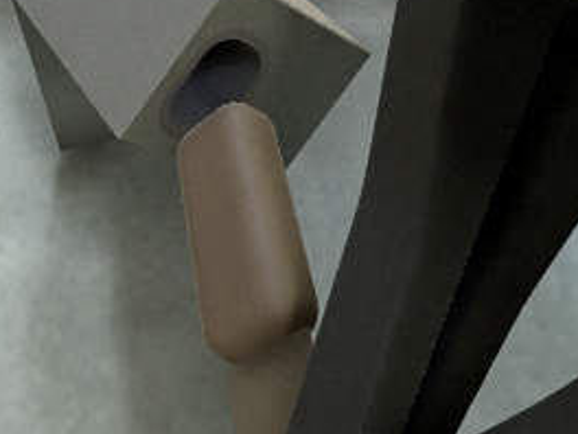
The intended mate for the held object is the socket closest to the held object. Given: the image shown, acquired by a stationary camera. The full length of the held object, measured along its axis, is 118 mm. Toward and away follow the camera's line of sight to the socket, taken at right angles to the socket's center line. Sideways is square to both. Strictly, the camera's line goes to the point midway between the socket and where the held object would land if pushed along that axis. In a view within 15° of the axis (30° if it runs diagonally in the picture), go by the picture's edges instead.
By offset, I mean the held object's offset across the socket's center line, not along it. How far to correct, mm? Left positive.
-3 mm

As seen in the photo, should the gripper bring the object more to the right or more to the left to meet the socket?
It should bring it more to the right.

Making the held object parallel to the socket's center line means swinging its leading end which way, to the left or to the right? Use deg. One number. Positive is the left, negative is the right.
24

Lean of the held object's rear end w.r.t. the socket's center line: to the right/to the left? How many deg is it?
24° left

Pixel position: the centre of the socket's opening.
(215, 87)

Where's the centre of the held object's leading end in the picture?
(221, 123)

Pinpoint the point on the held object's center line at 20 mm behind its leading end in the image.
(246, 249)

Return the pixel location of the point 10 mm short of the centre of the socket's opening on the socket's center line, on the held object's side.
(252, 126)

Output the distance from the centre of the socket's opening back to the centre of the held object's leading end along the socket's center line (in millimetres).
7

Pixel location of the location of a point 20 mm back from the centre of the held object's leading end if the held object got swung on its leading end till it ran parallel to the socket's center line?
(305, 216)

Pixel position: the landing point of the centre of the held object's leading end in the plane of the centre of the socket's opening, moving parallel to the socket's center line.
(197, 96)
